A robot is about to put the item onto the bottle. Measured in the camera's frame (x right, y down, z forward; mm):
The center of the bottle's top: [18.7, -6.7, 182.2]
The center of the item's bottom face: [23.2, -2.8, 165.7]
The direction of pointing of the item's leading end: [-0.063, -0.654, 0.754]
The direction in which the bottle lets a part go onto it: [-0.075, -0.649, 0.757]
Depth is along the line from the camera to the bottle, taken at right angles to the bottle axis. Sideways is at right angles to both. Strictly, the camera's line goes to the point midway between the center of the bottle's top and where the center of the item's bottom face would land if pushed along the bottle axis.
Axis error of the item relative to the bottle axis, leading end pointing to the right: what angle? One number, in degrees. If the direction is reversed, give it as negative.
1
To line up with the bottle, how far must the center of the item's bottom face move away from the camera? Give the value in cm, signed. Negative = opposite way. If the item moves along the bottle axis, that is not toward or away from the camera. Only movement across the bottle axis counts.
0.66
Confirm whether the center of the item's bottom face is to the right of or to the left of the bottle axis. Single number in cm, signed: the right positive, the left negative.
0.54
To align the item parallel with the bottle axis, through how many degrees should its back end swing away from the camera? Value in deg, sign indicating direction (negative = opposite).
0
